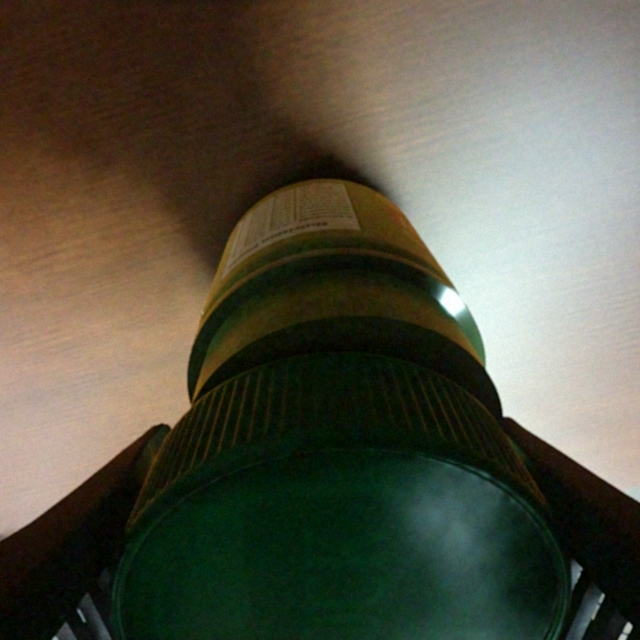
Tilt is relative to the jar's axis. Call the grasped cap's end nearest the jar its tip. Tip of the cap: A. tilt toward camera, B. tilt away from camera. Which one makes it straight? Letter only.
A

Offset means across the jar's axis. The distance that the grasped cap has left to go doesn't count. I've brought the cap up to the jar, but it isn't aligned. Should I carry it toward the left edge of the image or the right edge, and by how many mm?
The right edge, 3 mm

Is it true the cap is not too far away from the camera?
No
